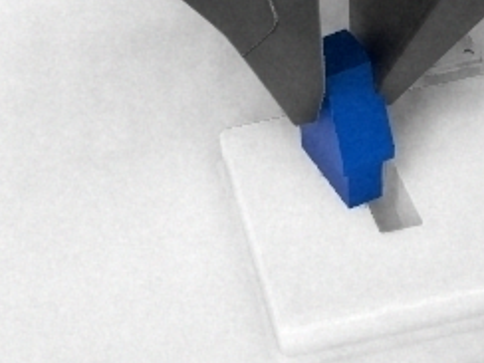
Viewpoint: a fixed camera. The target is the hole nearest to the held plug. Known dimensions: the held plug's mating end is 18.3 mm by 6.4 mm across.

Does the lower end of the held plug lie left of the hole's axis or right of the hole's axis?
left
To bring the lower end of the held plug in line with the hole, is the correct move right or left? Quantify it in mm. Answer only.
7.5 mm right
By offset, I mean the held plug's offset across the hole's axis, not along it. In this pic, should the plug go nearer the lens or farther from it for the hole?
Nearer
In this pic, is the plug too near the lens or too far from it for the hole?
Too far
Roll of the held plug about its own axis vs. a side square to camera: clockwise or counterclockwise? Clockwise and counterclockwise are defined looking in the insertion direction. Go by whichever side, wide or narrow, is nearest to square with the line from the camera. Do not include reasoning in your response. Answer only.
counterclockwise
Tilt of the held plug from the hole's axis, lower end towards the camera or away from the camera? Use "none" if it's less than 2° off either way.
none
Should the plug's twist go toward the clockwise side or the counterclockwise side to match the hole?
clockwise
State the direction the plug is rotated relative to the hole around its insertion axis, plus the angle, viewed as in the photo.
counterclockwise, 12°
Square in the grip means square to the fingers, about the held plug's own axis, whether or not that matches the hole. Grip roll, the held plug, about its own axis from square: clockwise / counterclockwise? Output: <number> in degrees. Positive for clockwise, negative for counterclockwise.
-12
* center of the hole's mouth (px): (383,188)
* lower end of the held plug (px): (340,170)
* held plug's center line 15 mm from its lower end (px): (337,106)
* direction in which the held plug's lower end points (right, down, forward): [0.14, 0.70, 0.70]
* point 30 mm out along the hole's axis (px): (388,48)
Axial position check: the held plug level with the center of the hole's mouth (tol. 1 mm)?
yes
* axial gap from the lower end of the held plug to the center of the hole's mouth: 0.5 mm
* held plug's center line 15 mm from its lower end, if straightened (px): (339,106)
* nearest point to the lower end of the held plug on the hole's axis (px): (383,186)
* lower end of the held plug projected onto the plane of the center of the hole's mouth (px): (340,172)
